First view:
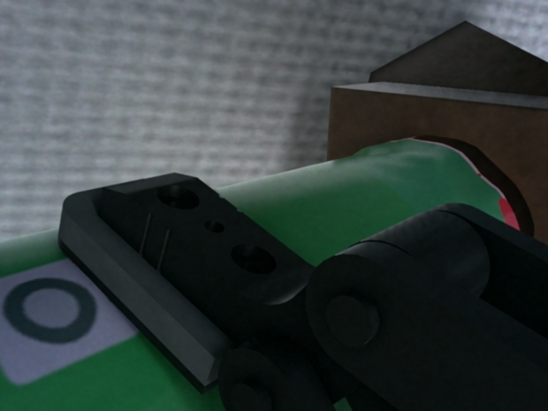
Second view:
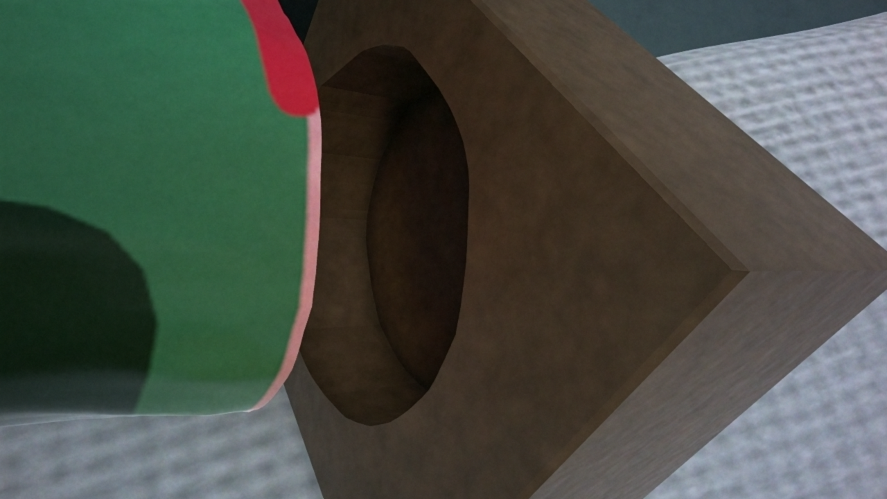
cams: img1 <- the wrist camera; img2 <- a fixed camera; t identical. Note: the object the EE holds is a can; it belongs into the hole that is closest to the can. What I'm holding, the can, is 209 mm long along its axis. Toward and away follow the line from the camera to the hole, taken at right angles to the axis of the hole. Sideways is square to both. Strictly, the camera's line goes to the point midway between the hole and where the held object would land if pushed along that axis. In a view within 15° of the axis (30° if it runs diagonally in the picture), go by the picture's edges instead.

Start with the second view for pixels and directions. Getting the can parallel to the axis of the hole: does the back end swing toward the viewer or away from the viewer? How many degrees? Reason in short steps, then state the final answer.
If it were straight, the can would be seen about 70° from end-on
It's seen about 71° from end-on
Its back end leans 71 - 70 = 1° away from the viewer, so its leading end points toward the viewer
Final answer: 1° toward

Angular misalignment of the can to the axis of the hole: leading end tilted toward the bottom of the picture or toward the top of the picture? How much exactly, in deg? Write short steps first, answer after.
Leading end at (242, 203)
30 mm back along its center line: (47, 194)
If it were straight, that would be at (48, 192)
The difference has a component of 2.5 px toward the bottom of the picture
At about 6.59 px/mm, that's 2.5 / 6.59 = 0.4 mm
Its back end leans asin(0.4 / 30) = 1° that way, so its leading end points toward the top of the picture
Final answer: 1° up
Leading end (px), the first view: (415, 240)
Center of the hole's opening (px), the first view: (431, 230)
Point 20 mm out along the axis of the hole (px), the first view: (409, 244)
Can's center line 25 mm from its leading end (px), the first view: (380, 258)
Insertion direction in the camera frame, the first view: [0.62, -0.21, 0.76]
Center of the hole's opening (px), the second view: (354, 234)
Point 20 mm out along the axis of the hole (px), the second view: (258, 231)
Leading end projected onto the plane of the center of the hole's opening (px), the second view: (355, 210)
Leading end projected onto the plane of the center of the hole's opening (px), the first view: (441, 225)
